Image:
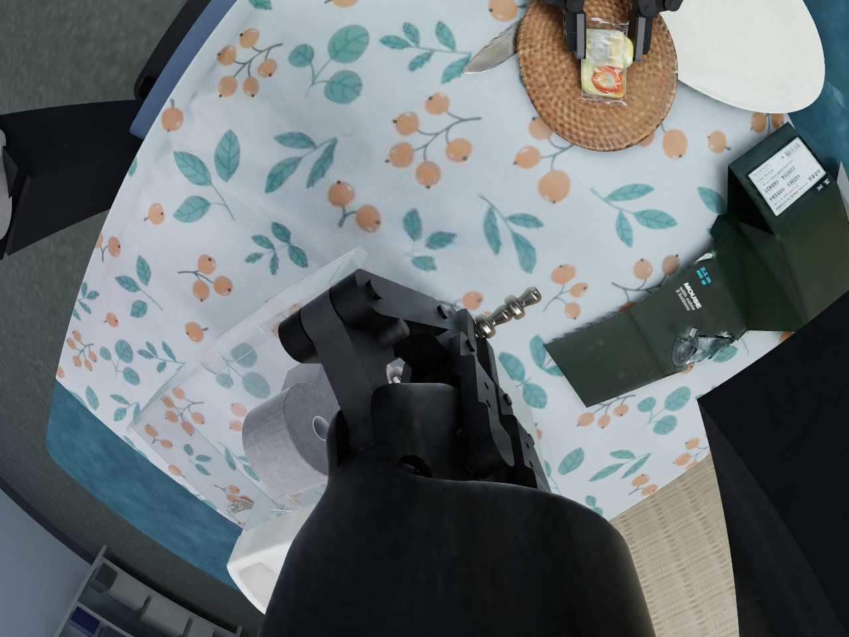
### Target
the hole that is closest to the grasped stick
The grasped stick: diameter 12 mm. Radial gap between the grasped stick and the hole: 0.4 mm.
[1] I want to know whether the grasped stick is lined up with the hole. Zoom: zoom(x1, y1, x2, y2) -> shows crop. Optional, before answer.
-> zoom(280, 350, 430, 500)
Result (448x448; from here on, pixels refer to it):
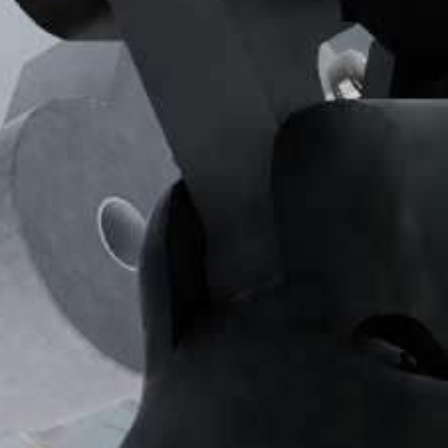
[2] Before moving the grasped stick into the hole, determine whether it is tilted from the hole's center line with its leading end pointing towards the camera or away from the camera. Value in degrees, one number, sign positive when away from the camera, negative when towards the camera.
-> -7
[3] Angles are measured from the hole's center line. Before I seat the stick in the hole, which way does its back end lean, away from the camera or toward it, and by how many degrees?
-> Away from the camera, by 7 degrees.
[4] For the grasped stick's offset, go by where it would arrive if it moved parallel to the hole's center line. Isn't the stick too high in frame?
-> Yes
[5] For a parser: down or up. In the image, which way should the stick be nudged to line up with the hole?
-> down
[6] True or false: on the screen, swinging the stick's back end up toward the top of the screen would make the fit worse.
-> True
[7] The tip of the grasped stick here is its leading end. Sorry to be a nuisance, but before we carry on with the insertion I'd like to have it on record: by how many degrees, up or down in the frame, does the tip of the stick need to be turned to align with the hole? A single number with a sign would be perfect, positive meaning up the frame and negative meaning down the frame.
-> +4°
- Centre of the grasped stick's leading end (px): (343, 96)
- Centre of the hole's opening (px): (125, 234)
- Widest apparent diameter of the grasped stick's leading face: 74 px
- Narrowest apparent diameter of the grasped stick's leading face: 21 px
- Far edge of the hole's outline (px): (143, 225)
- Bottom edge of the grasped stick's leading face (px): (363, 128)
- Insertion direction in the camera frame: [-0.84, 0.47, 0.28]
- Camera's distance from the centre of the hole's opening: 22.6 cm
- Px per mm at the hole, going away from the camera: 3.2
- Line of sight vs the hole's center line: 55°
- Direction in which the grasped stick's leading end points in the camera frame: [-0.83, 0.54, 0.15]
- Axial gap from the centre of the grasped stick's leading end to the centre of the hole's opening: 49.8 mm
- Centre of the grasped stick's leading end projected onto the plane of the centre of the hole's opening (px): (113, 213)
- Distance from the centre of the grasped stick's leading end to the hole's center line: 4.3 mm
